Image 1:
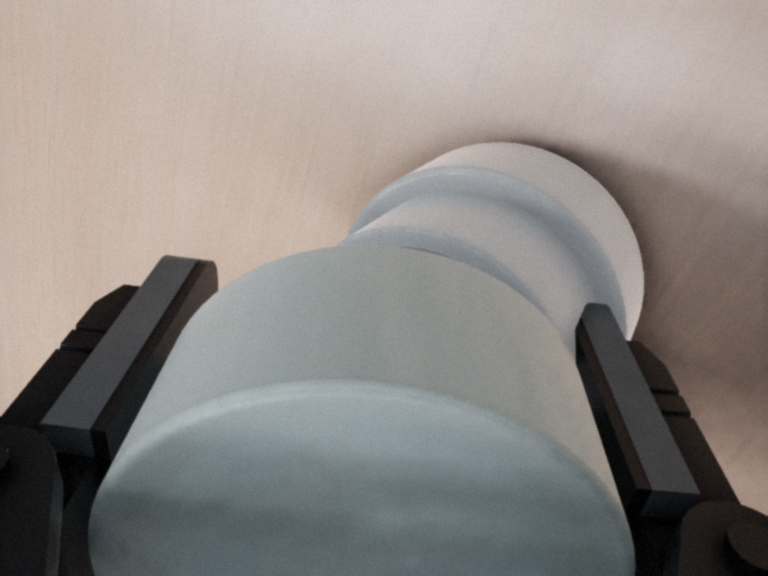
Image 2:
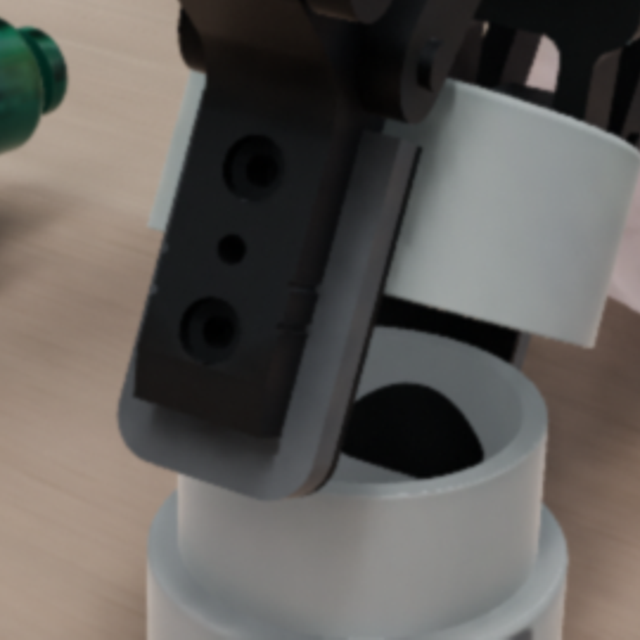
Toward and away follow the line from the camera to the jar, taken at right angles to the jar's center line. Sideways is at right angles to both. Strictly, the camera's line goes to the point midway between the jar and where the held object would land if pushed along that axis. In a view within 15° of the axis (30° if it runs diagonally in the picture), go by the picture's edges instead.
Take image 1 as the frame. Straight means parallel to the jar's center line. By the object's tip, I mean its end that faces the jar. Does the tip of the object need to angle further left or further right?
Further right

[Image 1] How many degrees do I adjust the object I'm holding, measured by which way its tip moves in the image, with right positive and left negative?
25°
